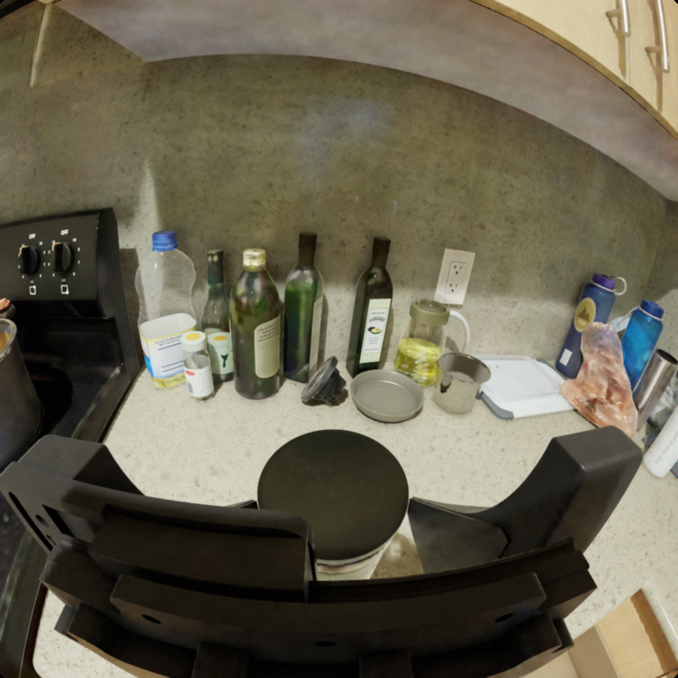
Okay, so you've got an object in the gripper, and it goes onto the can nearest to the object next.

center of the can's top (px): (331, 505)
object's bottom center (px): (333, 494)
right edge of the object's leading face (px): (406, 501)
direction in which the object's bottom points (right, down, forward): [-0.01, 0.81, 0.59]
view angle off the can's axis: 33°
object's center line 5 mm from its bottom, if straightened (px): (333, 489)
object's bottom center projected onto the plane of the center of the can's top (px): (331, 503)
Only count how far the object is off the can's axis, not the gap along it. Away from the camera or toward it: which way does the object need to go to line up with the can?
toward
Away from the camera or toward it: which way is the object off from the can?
away
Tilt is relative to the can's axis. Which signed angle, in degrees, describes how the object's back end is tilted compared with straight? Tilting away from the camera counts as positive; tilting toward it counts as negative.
-8°
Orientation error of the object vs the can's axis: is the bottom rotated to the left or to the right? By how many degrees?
right, 4°
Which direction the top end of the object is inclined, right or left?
It is inclined to the left.
